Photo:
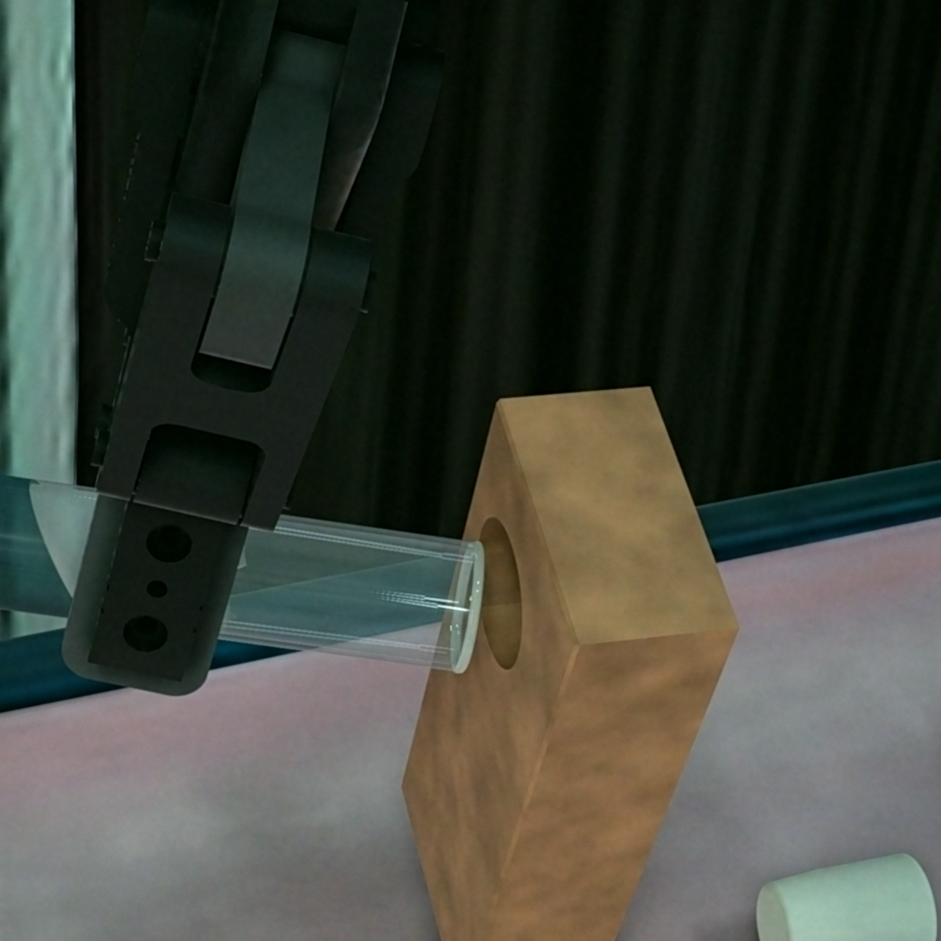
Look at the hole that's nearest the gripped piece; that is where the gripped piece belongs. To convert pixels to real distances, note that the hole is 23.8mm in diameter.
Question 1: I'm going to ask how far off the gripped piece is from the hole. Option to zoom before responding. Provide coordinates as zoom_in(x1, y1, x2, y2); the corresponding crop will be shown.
zoom_in(180, 390, 630, 840)
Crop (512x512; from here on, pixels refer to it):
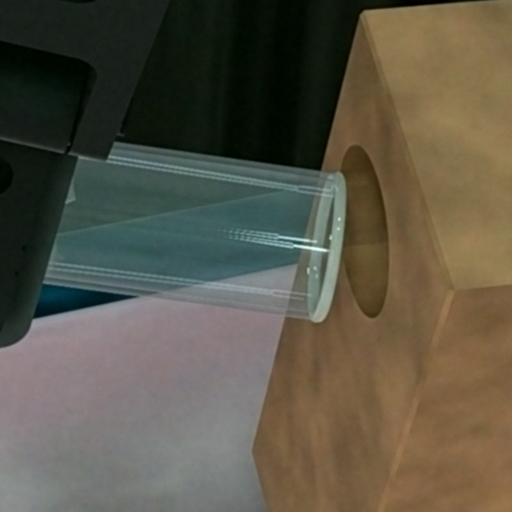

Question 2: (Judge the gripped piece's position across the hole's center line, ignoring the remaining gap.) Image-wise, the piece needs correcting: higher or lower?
Higher

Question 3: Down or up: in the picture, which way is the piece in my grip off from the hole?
down

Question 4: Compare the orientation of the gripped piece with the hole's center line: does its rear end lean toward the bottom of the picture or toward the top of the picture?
up

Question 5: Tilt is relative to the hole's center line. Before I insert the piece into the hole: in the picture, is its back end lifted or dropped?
Lifted

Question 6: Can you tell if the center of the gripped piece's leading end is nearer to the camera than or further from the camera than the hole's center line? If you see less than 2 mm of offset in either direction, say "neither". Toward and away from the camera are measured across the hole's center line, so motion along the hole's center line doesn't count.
further

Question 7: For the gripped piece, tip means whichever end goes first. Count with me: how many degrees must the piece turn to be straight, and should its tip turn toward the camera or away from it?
8 degrees, away from the camera.

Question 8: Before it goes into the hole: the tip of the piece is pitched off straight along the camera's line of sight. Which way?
Toward the lens

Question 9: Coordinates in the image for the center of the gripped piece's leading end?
[332, 247]

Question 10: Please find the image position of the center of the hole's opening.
[362, 231]

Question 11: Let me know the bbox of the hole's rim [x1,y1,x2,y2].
[337, 144, 389, 318]

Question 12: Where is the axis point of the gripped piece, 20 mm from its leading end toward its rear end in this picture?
[187, 227]

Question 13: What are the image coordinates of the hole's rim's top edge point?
[353, 144]

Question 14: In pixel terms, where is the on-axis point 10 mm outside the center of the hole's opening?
[292, 238]

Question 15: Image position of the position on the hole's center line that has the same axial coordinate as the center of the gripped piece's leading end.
[336, 233]

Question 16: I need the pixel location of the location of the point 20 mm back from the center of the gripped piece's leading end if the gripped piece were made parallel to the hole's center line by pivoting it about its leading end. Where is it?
[190, 262]

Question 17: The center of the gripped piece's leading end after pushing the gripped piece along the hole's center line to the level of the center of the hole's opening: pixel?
[358, 244]
